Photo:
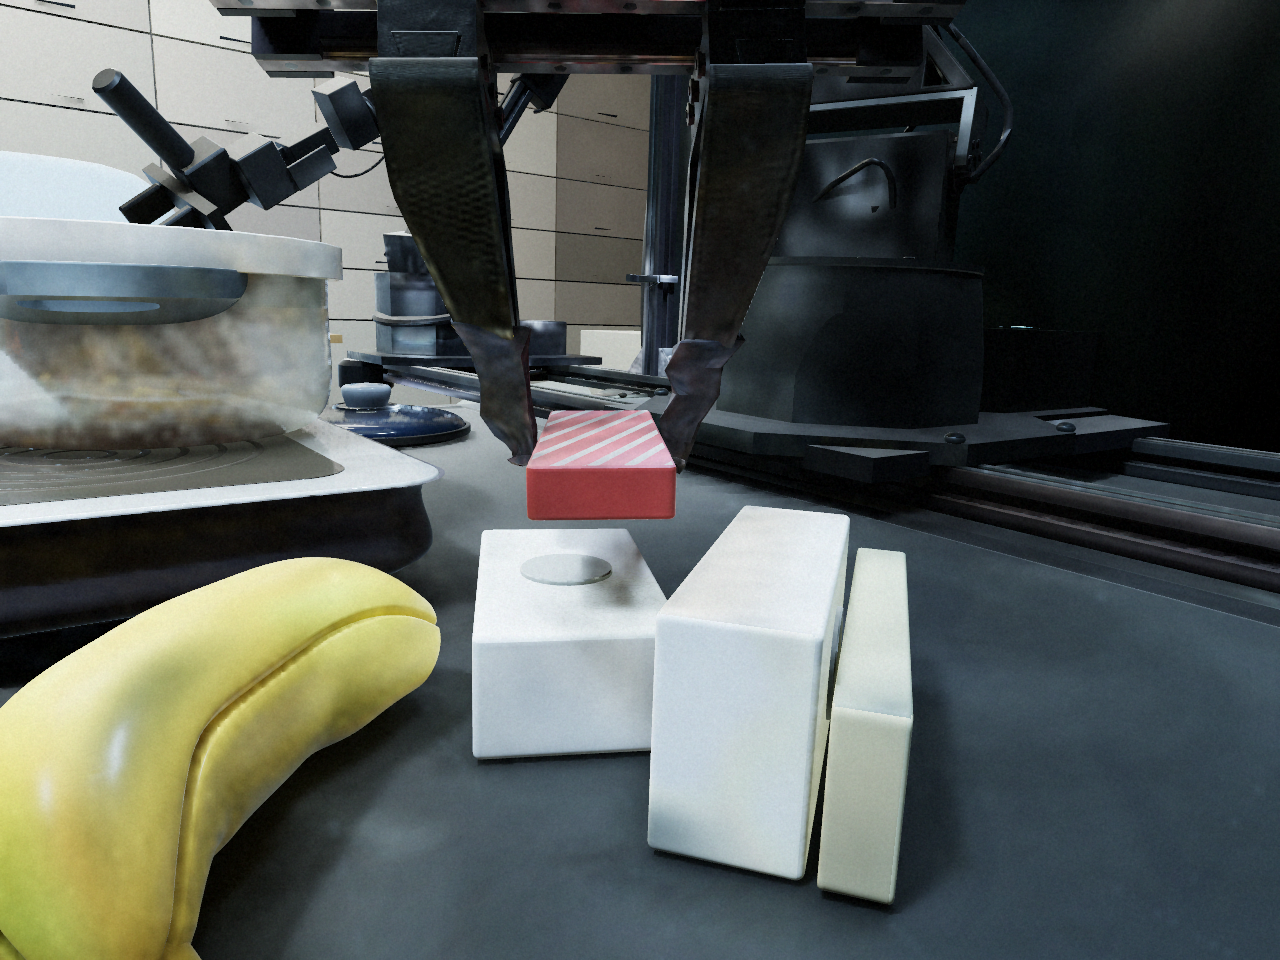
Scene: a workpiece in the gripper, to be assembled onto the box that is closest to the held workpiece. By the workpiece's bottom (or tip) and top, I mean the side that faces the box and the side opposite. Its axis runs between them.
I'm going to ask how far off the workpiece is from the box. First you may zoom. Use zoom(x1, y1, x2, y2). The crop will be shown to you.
zoom(470, 390, 740, 660)
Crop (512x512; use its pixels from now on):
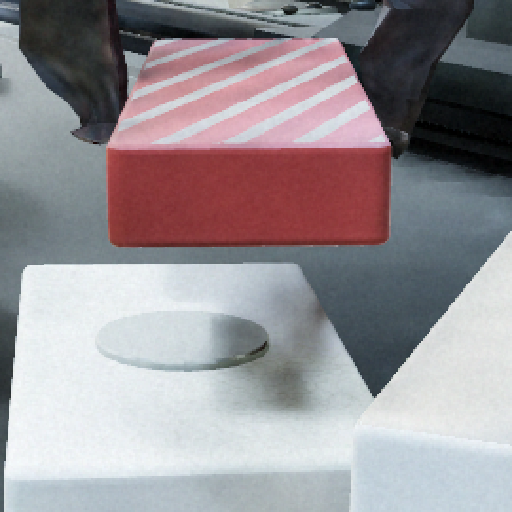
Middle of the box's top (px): [184, 334]
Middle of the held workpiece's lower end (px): [248, 163]
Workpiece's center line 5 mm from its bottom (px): [248, 118]
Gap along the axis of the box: 18 mm
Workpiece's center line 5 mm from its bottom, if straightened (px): [249, 118]
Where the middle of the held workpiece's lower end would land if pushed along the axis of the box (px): [244, 316]
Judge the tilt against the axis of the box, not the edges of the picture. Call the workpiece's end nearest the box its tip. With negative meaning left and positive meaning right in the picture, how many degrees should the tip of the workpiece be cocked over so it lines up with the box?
-2°
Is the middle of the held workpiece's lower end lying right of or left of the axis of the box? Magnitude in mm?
Right, 7 mm
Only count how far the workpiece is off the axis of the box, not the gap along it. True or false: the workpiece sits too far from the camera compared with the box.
True
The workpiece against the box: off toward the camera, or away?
away
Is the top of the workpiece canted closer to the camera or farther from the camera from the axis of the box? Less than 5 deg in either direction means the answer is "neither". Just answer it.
neither
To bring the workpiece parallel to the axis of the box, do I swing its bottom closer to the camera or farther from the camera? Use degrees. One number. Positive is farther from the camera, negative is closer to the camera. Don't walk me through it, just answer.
0
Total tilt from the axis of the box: 2 deg
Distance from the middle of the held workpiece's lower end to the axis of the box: 10 mm
